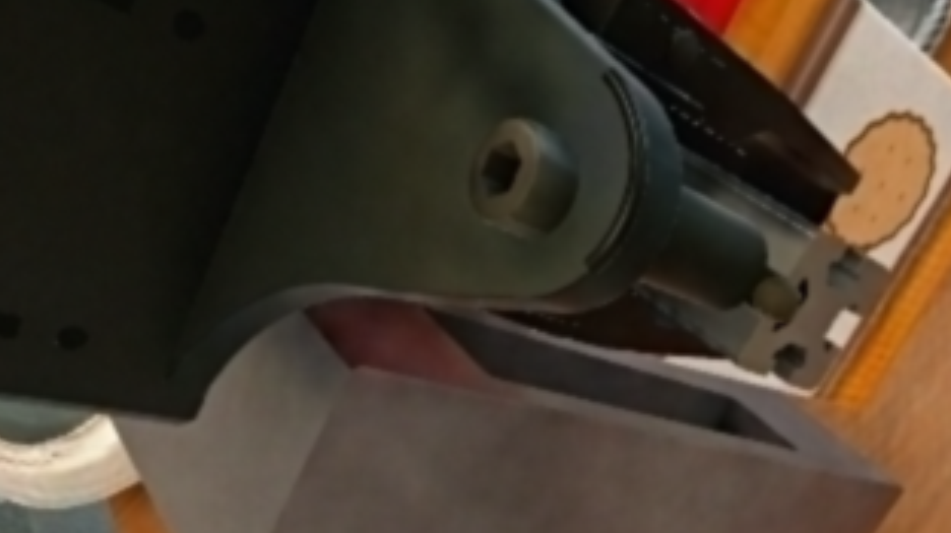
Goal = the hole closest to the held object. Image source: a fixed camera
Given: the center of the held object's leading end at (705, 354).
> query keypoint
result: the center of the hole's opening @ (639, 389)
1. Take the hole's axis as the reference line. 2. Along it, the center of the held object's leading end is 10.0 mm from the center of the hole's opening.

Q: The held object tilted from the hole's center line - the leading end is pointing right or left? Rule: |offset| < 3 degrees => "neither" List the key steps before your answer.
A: Leading end at (705, 354)
30 mm back along its center line: (812, 165)
If it were straight, that would be at (818, 169)
The difference has a component of 7.5 px left
At about 7.29 px/mm, that's 7.5 / 7.29 = 1.0 mm
Its tail end leans asin(1.0 / 30) = 2° that way, so its leading end points right
=> neither
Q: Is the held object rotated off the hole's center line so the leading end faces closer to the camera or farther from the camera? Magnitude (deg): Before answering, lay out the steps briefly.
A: If it were straight, the held object would be seen about 80° from end-on
It's seen about 79° from end-on
Its tail end leans 80 - 79 = 1° closer to the camera, so its leading end points farther from the camera
=> 1 degree farther
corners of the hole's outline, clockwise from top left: (418, 304), (734, 397), (801, 452), (489, 376)
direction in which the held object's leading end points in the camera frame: [-0.46, 0.83, 0.32]
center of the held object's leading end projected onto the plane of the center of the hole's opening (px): (670, 410)
